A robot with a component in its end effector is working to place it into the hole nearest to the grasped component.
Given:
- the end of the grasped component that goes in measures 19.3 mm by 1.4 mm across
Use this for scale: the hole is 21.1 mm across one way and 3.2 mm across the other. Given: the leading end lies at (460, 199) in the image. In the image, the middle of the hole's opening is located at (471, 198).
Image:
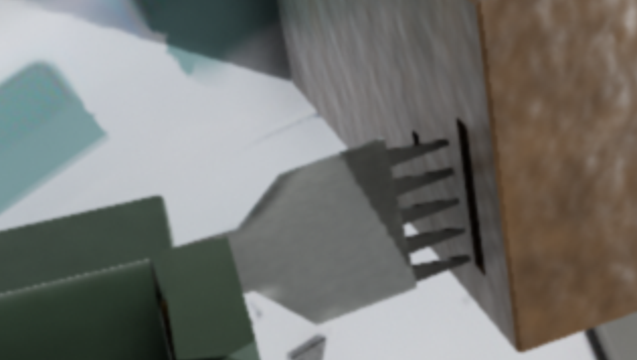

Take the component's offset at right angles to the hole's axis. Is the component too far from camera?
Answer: Yes
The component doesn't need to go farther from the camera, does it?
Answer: No, it doesn't.
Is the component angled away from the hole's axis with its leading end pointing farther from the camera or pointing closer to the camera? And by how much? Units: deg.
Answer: farther, 1°
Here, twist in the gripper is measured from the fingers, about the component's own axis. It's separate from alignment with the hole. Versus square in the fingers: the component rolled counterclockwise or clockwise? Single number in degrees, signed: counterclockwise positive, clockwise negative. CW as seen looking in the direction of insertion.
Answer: +13
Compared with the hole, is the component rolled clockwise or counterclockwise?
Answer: counterclockwise
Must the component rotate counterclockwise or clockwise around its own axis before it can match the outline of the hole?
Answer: clockwise
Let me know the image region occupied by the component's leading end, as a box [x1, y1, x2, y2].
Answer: [444, 137, 476, 260]
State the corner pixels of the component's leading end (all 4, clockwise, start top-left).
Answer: (444, 137), (447, 138), (476, 260), (472, 258)
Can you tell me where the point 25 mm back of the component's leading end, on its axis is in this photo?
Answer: (266, 257)
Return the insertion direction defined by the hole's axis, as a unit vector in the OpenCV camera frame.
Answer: [0.90, -0.28, 0.33]
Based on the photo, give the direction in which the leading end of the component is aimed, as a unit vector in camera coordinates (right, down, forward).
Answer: [0.90, -0.27, 0.35]
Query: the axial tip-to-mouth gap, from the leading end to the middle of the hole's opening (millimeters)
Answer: 0 mm
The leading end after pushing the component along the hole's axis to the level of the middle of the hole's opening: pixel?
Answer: (463, 198)
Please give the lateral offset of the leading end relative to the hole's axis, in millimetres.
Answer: 3 mm
